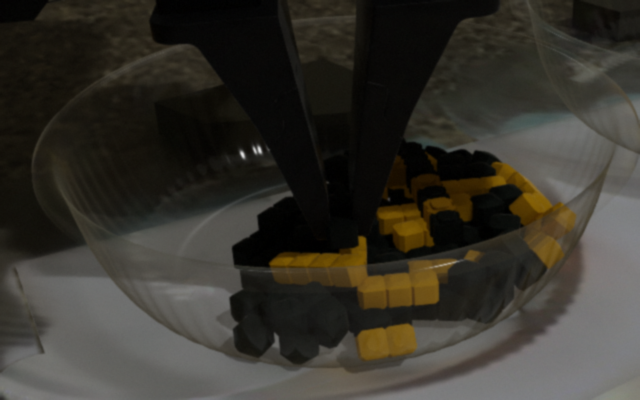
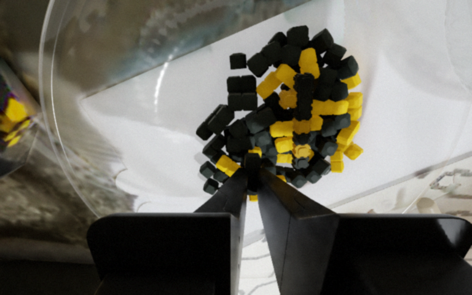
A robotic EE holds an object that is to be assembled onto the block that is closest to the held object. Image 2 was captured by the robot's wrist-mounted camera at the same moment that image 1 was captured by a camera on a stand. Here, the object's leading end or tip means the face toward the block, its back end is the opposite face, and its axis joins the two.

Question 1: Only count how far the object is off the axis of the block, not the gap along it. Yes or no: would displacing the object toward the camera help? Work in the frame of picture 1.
No

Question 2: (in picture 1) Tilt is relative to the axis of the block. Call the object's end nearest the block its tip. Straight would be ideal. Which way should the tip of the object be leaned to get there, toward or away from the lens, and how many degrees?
Away from the lens, 7°

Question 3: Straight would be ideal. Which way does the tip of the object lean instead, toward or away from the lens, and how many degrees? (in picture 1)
Toward the lens, 7°

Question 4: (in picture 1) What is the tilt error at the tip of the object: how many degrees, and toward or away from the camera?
7° toward the camera

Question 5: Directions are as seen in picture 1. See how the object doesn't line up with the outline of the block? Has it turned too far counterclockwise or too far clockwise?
counterclockwise

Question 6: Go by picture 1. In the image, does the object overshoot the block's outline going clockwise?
No.

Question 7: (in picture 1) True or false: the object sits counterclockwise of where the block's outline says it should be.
True.

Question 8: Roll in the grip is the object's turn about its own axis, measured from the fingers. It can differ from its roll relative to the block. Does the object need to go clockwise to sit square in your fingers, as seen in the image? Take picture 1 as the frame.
No

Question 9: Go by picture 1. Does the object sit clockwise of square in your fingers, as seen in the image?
Yes

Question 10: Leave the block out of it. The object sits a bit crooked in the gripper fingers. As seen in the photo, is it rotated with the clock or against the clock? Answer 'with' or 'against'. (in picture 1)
with

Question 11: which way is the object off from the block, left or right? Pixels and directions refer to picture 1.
left

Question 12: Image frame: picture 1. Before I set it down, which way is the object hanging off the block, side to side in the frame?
Left
